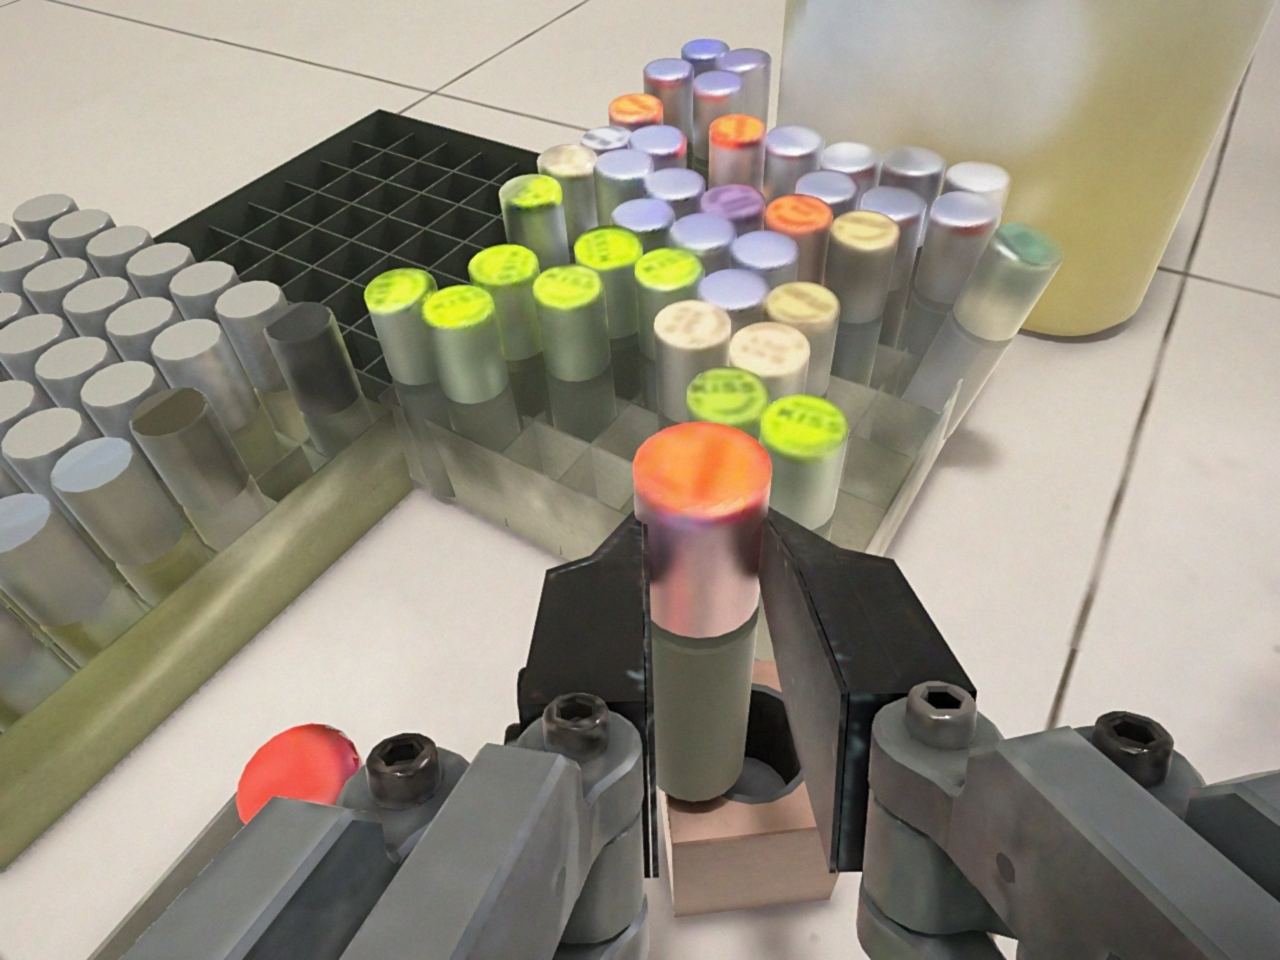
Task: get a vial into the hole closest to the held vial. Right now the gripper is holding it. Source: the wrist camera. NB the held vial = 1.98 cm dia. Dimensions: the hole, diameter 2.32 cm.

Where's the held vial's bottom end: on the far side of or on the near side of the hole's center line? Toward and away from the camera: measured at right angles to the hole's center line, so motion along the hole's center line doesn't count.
near side

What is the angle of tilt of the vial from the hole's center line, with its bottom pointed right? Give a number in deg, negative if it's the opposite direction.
0

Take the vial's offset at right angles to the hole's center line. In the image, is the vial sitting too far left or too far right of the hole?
Left

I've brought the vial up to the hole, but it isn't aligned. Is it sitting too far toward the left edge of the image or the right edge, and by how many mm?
The left edge, 11.1 mm

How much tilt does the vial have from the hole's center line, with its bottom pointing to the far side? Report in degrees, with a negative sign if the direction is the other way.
-6
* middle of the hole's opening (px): (749, 740)
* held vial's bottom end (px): (693, 759)
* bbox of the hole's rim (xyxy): [692, 689, 806, 796]
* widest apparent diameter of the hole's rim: 115 px
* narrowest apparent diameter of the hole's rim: 104 px
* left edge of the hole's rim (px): (692, 734)
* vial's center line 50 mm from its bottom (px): (698, 592)
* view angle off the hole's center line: 26°
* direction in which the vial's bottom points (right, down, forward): [0.02, 0.75, 0.66]
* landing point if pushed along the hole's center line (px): (693, 765)
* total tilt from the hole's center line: 6°
